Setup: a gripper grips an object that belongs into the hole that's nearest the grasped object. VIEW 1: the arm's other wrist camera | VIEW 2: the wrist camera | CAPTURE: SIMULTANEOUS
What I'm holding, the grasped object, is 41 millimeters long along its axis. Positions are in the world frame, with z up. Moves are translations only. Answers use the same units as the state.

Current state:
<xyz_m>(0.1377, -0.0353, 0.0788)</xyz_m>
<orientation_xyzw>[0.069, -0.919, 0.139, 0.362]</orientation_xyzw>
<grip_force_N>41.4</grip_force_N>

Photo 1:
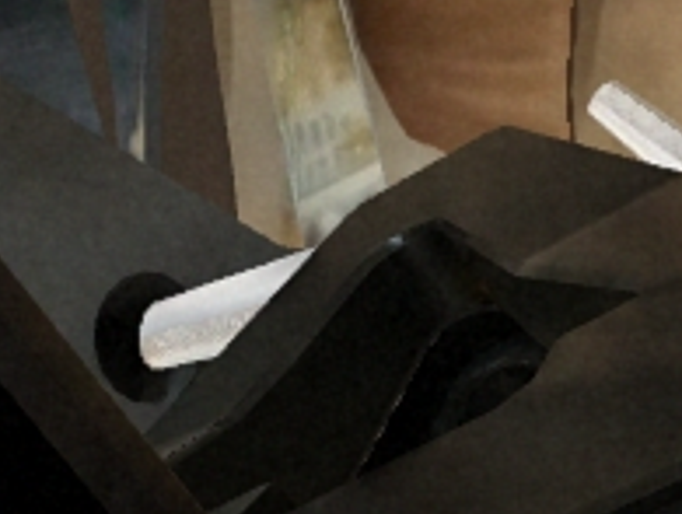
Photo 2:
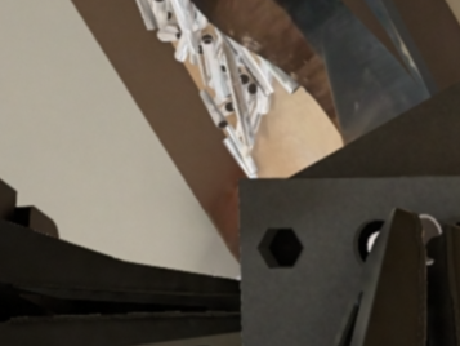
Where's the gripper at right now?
(0.1377, -0.0353, 0.0788)
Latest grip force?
41.4 N
